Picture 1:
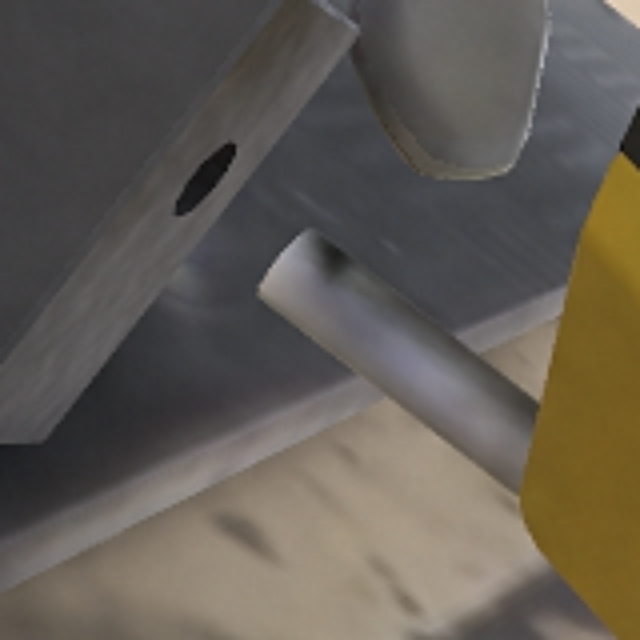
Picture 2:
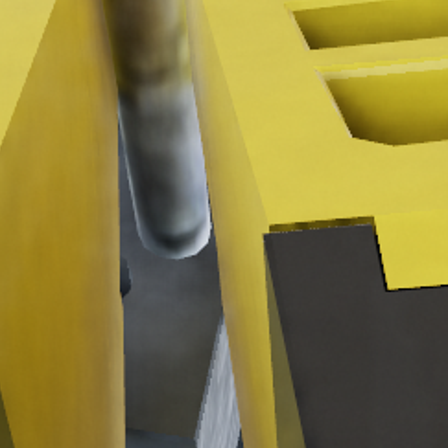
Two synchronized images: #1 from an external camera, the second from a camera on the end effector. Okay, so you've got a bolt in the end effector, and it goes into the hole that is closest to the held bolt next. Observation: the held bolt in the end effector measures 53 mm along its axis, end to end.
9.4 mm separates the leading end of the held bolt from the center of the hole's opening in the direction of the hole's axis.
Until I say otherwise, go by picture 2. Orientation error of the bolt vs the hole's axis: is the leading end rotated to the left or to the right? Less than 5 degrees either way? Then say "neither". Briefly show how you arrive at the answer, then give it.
Leading end at [174, 230]
20 mm back along its center line: [154, 83]
If it were straight, that would be at [158, 83]
The difference has a component of 3.9 px to the left
At about 13.35 px/mm, that's 3.9 / 13.35 = 0.3 mm
Its tail end leans asin(0.3 / 20) = 1° that way, so its leading end points to the right
So: neither

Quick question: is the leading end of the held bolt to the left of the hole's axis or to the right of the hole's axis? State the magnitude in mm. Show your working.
Leading end at [174, 230], hole at [95, 277]
Gap along the axis ≈ 9.4 mm
Pushed straight in, it lands at [180, 288]
Its miss has a component of 82.7 px to the right
Scale that way ≈ 11.15 px/mm
Offset = 82.7 / 11.15 = 7.4 mm
So: right, 7.4 mm

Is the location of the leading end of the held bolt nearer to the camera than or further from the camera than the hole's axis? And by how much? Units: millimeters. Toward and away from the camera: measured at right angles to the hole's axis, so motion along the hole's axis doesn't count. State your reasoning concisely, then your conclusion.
Picture 2: leading end at [174, 230], hole at [95, 277]
Picture 1: leading end at [286, 262], hole at [205, 179]
Let g be the gap along the axis, d the offset away from picture 2's camera, and s the offset to the right in picture 2
s ≈ 7.4 mm
In picture 2 it looks 2.8 mm out along the axis: 0.54 g + 0.84 d - 0.04 s = 2.8
In picture 1 it looks 7.2 mm out along the axis: 0.97 g + 0.1 d - 0.22 s = 7.2
Solving: g = 9.3 mm, d = -2.3 mm
So: nearer, 2.3 mm
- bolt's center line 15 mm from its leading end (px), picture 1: [469, 403]
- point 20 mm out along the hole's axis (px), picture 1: [438, 361]
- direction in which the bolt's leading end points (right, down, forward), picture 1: [-0.79, -0.61, -0.04]
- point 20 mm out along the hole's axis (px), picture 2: [71, 146]
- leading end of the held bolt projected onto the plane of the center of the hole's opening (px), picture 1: [172, 172]
